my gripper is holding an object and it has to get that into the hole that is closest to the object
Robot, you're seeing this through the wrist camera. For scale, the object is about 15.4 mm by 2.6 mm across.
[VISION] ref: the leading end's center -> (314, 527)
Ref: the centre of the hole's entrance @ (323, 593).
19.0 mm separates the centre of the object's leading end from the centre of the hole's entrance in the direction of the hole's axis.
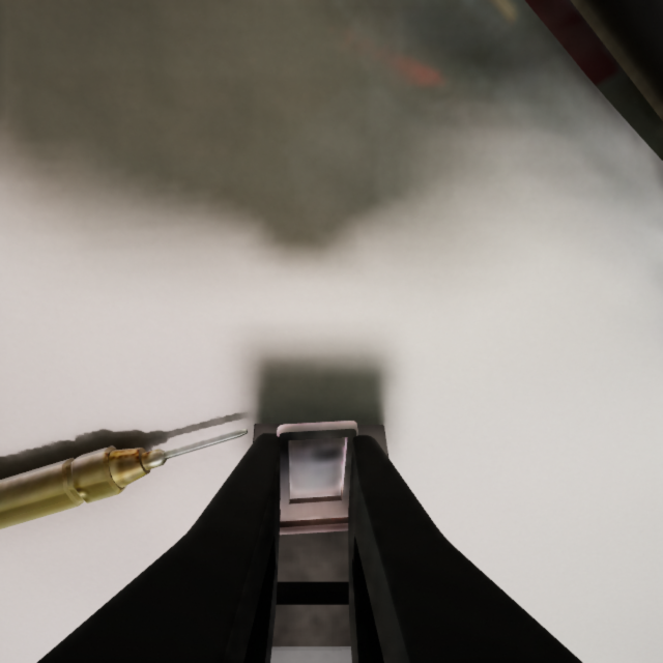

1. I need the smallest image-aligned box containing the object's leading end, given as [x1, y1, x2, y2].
[265, 518, 363, 537]

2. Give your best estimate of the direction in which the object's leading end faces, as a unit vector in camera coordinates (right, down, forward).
[0.02, 0.83, 0.55]

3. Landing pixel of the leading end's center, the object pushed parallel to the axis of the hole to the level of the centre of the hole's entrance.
(311, 606)

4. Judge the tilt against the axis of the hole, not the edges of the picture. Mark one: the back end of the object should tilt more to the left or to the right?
right

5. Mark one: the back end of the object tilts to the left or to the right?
left

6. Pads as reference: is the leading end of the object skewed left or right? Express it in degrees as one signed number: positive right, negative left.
3

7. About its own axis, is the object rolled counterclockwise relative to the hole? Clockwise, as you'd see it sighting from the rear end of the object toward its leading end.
Yes

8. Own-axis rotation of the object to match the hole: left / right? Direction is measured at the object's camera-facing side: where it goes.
Left

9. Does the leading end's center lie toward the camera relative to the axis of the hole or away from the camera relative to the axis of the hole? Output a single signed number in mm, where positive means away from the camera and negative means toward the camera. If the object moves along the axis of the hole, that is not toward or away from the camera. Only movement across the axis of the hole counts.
-3.0

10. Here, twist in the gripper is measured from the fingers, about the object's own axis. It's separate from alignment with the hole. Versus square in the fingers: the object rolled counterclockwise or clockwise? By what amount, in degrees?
4° counterclockwise

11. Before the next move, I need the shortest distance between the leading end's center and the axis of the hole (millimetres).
3.6
